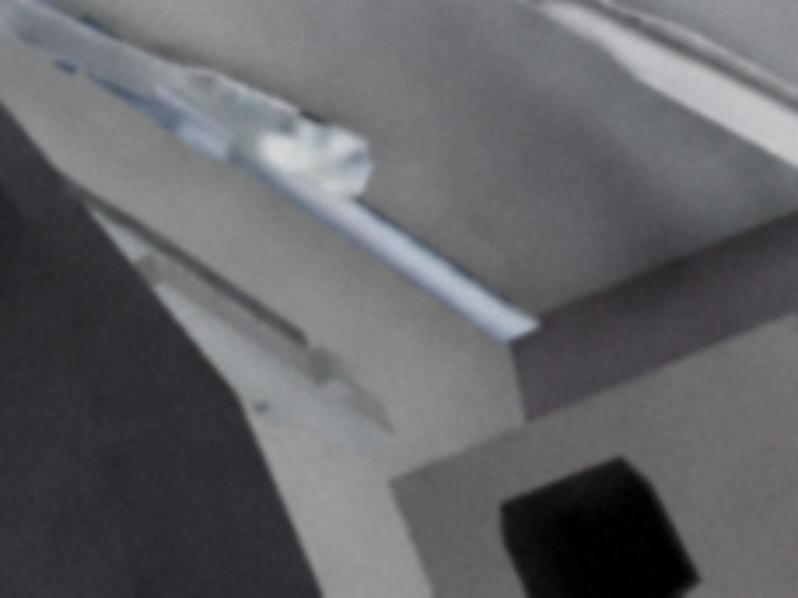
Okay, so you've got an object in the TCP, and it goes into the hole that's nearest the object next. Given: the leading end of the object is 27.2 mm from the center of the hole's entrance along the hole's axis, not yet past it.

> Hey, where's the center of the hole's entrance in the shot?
[592, 547]

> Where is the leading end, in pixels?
[367, 429]

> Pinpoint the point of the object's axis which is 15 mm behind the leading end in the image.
[257, 357]

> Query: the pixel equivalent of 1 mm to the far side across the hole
14.9

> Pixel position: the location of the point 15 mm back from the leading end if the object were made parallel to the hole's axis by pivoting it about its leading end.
[267, 379]

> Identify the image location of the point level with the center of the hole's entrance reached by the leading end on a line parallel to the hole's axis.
[522, 506]

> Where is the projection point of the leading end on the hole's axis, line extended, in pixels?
[438, 470]

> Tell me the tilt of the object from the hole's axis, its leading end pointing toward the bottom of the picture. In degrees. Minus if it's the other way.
3.9

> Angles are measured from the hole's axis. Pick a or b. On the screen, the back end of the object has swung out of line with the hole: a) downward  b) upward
b

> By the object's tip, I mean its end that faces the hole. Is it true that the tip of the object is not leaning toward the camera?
No

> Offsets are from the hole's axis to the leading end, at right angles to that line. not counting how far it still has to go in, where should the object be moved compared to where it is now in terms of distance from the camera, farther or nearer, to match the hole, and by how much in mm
nearer, 5.4 mm

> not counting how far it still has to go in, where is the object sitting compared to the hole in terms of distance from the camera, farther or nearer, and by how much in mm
farther, 5.4 mm

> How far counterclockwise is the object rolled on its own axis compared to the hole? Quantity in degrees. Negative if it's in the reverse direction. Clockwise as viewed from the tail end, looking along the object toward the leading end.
0.7
